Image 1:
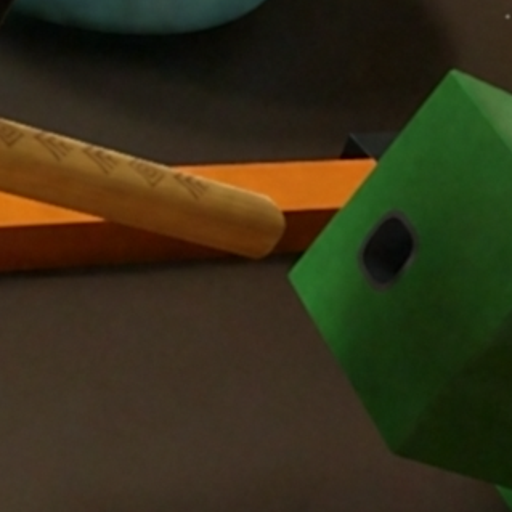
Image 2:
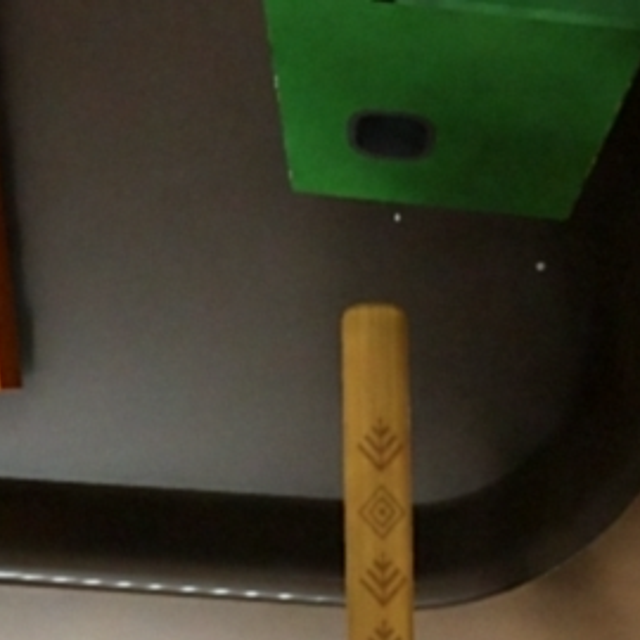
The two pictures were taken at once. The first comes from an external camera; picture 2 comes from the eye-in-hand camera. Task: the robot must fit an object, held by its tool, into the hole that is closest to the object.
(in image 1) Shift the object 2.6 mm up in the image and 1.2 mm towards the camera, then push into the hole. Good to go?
No. Swing the object's rear end 3° up in the image and 6° away from the camera, pivoting on its leading end. Then make that move, and guide it straight in.
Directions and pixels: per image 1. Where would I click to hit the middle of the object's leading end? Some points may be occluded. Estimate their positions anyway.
(266, 228)
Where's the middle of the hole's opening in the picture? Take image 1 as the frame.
(387, 250)
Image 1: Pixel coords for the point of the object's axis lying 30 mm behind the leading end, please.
(78, 177)
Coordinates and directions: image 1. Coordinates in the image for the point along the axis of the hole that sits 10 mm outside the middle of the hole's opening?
(329, 228)
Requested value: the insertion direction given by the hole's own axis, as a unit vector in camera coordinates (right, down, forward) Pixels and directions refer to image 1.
[0.82, 0.25, 0.51]
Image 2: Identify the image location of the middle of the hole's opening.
(391, 136)
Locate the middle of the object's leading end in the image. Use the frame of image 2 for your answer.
(374, 311)
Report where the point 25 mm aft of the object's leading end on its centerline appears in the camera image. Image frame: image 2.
(378, 542)
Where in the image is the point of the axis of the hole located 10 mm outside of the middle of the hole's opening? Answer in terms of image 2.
(381, 226)
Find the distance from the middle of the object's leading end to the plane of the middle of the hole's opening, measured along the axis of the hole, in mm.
18.2 mm
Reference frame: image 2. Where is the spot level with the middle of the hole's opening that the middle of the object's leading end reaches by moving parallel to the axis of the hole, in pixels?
(391, 151)
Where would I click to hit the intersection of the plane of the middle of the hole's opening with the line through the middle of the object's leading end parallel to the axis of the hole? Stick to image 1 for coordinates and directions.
(374, 268)
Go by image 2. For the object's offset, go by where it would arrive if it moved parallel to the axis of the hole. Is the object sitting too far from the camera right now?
Yes
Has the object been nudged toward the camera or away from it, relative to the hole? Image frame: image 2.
Away from it
